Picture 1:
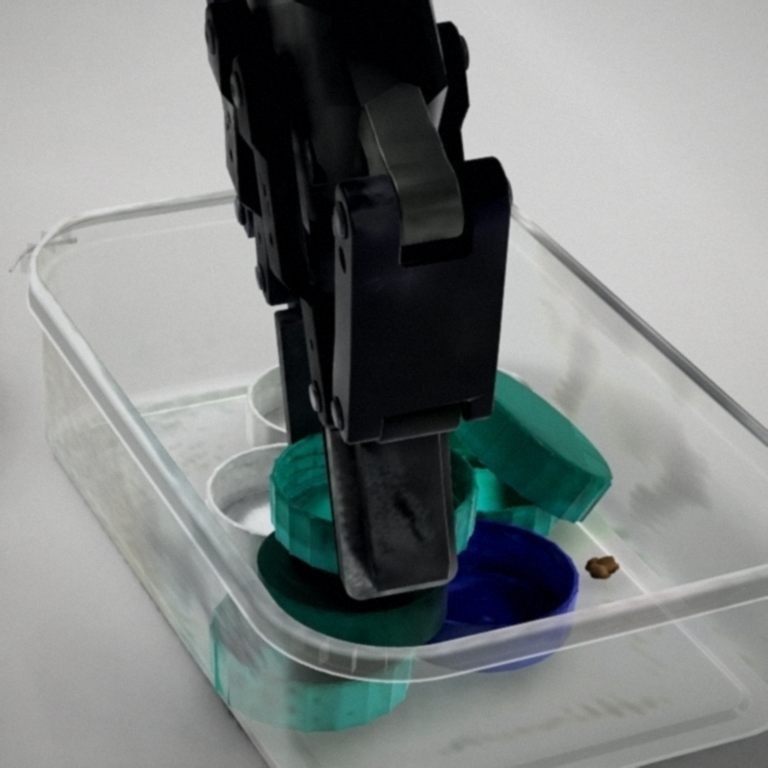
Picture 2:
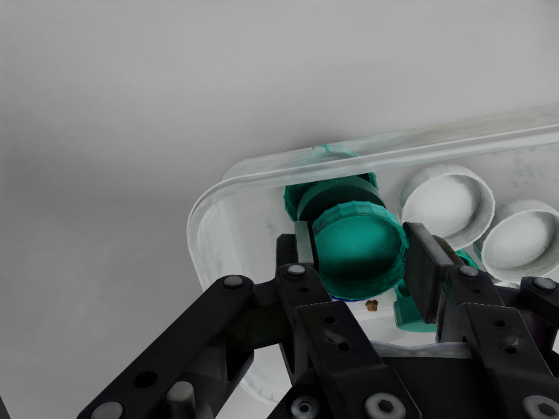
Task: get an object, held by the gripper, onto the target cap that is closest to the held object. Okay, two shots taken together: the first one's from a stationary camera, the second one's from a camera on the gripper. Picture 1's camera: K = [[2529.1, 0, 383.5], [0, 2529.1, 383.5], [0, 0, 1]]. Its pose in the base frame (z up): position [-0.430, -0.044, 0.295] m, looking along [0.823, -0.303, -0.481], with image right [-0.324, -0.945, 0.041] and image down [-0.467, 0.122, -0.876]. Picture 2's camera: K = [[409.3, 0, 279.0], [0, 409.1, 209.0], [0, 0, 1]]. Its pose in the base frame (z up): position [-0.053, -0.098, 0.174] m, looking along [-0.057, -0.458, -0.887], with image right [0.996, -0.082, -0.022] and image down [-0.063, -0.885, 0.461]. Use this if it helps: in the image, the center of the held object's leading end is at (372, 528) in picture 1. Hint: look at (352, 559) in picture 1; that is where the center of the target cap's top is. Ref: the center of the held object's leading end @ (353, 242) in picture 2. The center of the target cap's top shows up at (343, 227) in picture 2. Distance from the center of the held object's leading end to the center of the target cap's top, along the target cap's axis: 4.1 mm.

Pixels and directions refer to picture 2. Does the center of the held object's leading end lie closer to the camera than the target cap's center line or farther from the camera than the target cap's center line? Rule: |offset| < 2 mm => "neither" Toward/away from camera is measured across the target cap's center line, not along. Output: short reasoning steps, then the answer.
Picture 2: leading end at (353, 242), target cap at (343, 227)
Picture 1: leading end at (372, 528), target cap at (352, 559)
Let g be the gap along the axis, d the offset away from picture 2's camera, and s the offset to the right in picture 2
s ≈ 2.5 mm
In picture 2 it looks 6.9 mm out along the axis: 0.51 g + 0.86 d - 0.01 s = 6.9
In picture 1 it looks 6.2 mm out along the axis: 0.84 g + 0.28 d + 0.46 s = 6.2
Solving: g = 4.1 mm, d = 5.6 mm
Final answer: farther

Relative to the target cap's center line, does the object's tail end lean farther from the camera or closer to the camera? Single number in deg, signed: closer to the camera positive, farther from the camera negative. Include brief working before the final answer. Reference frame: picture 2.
If it were straight, the object would be seen about 33° from end-on
It's seen about 34° from end-on
Its tail end leans 34 - 33 = 1° farther from the camera, so its leading end points closer to the camera
Final answer: -1

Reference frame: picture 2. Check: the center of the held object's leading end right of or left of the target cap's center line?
right
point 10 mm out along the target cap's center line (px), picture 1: (354, 515)
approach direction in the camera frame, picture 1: [-0.04, 0.88, 0.48]
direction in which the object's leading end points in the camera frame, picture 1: [-0.05, 0.88, 0.47]
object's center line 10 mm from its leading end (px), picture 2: (357, 256)
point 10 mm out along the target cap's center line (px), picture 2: (346, 240)
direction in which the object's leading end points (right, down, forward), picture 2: [0.01, -0.47, 0.88]
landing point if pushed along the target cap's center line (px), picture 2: (352, 237)
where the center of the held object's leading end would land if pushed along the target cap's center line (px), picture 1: (371, 546)

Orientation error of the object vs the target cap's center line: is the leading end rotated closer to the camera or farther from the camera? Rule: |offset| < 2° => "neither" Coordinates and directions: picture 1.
neither
